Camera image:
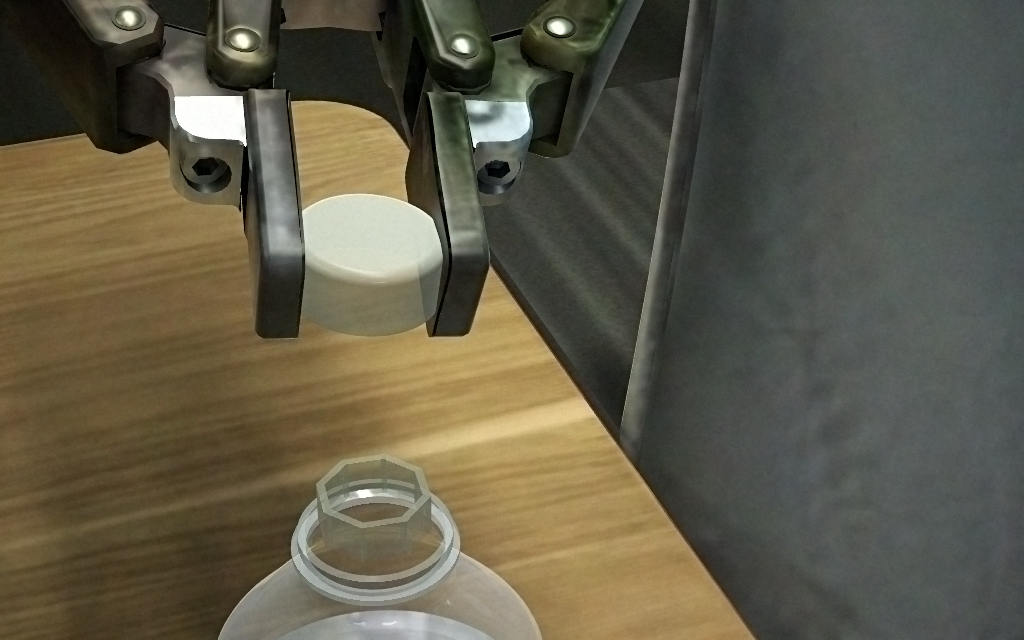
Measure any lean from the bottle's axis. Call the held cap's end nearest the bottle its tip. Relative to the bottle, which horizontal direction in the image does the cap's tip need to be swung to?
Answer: Right

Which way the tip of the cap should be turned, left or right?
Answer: It should be turned to the right.

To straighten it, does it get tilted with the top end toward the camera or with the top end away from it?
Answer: Top away

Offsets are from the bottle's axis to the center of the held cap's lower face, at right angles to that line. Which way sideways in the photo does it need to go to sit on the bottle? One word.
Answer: right

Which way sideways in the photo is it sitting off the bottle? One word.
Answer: left

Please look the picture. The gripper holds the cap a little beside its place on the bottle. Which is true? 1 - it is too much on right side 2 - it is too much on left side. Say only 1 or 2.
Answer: 2

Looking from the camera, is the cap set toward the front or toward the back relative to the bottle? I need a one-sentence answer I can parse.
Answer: It is set toward the back.
